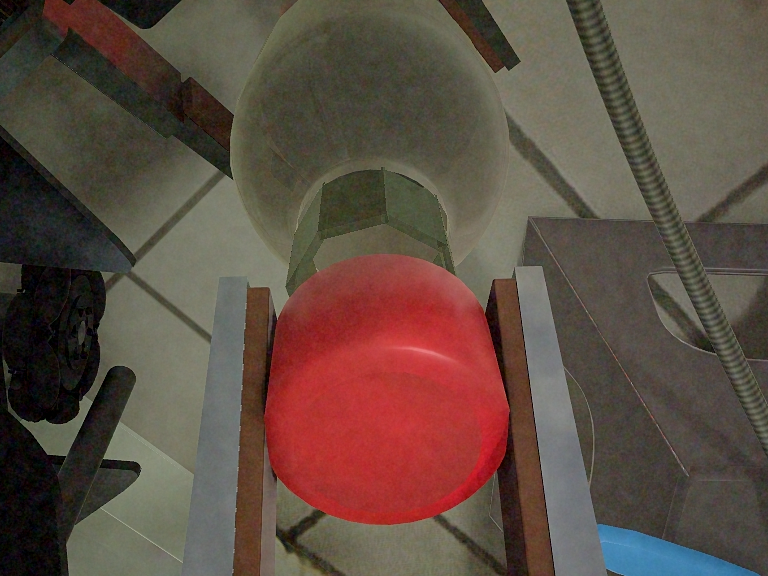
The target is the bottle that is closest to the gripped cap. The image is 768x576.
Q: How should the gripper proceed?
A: Swing the gripped cap's tail end 4 degrees closer to the camera, pivoting on its leading end. Move the gripped cap 1 mm left and 6 mm closer to the camera. Then guide it straight on.
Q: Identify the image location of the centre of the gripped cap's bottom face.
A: (381, 339)
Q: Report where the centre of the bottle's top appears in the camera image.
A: (375, 296)
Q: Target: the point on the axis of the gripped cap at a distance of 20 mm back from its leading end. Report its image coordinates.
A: (387, 430)
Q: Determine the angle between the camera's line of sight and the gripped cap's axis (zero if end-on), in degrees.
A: 35 degrees
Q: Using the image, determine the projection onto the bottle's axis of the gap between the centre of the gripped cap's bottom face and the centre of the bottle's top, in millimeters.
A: 2 mm
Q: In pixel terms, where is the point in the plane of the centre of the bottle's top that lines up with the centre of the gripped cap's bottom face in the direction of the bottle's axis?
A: (381, 333)
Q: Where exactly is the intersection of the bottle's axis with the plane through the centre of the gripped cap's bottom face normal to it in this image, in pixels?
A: (375, 302)
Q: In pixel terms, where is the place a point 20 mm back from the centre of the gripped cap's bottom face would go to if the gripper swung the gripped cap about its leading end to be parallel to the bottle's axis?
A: (383, 422)
